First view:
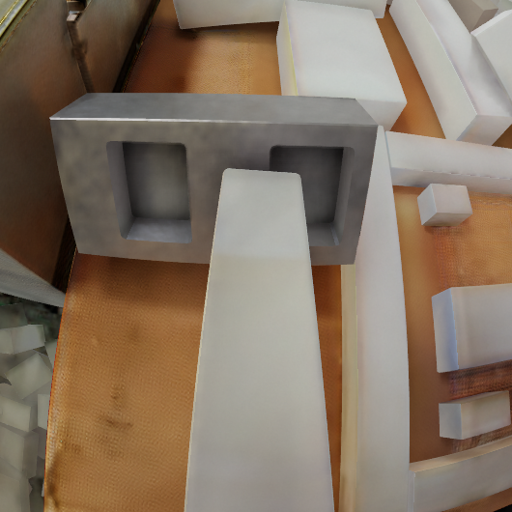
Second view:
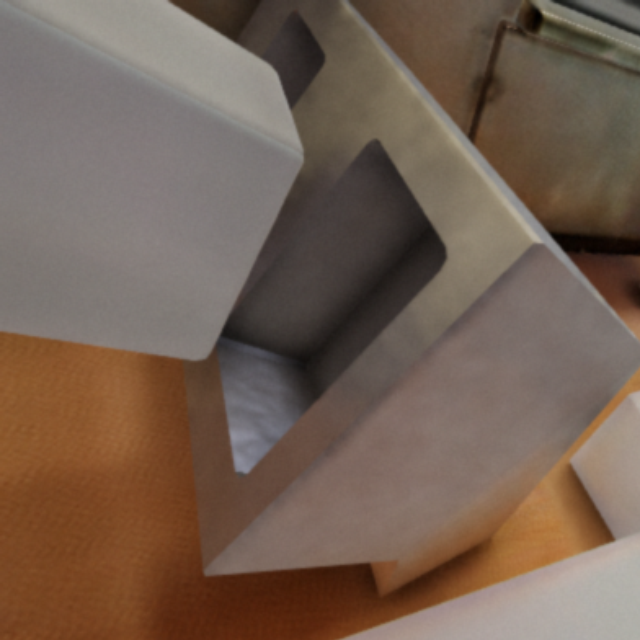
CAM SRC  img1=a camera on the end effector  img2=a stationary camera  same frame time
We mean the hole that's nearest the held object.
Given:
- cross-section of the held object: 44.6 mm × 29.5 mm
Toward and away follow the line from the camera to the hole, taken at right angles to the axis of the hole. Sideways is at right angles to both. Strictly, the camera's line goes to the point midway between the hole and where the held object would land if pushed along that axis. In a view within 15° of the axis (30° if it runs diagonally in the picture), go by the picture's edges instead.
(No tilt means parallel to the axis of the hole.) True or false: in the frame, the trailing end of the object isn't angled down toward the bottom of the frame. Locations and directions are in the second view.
False
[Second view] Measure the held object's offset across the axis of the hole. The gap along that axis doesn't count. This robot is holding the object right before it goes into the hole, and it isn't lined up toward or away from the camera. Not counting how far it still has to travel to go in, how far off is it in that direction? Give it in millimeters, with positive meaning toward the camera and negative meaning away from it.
-20 mm
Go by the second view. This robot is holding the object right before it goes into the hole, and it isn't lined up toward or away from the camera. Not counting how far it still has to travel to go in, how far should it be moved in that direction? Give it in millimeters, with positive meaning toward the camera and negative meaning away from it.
+20 mm
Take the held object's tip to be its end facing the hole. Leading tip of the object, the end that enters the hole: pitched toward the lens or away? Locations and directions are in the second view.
Toward the lens
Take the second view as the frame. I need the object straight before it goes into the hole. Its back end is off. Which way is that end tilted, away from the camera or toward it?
Away from the camera.
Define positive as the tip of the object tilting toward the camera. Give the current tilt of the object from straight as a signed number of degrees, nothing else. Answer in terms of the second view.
6
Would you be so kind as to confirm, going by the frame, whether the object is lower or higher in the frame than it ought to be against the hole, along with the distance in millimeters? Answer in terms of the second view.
Higher, 8 mm
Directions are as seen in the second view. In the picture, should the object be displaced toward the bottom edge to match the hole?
Yes
